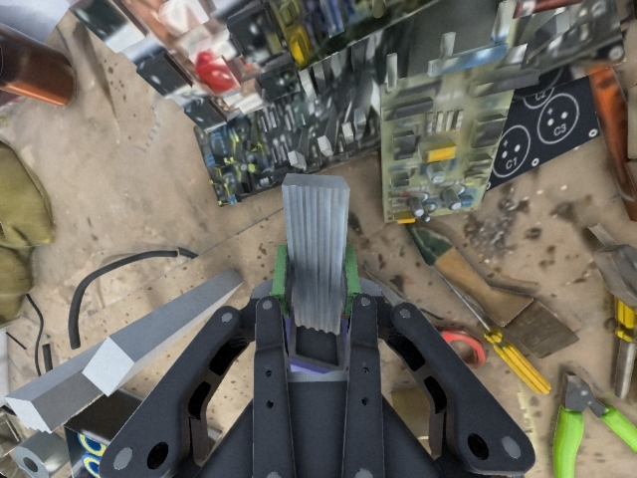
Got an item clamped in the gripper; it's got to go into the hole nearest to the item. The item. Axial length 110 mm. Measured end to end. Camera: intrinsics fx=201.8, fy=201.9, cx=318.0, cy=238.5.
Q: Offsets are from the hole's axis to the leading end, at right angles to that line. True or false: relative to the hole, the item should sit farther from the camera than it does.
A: False

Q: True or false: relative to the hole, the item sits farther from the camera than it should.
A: True

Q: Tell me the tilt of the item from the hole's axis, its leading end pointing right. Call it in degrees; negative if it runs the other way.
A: 2

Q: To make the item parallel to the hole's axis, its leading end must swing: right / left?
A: Left

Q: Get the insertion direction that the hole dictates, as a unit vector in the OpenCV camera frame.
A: [-0.02, 0.71, 0.71]

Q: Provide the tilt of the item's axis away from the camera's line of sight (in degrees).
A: 39 degrees

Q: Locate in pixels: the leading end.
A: (316, 315)

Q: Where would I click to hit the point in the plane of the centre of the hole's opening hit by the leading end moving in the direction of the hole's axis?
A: (316, 319)

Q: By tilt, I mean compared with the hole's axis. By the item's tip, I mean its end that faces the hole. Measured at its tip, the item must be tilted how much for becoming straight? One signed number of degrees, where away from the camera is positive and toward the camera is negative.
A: +15°

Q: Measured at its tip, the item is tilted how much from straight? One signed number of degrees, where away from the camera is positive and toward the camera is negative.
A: -15°

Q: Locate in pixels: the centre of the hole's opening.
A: (316, 339)

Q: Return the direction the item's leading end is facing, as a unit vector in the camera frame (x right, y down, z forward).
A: [0.01, 0.87, 0.50]

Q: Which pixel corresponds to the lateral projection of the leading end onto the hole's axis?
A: (316, 335)

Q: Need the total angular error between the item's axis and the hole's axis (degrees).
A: 15 degrees
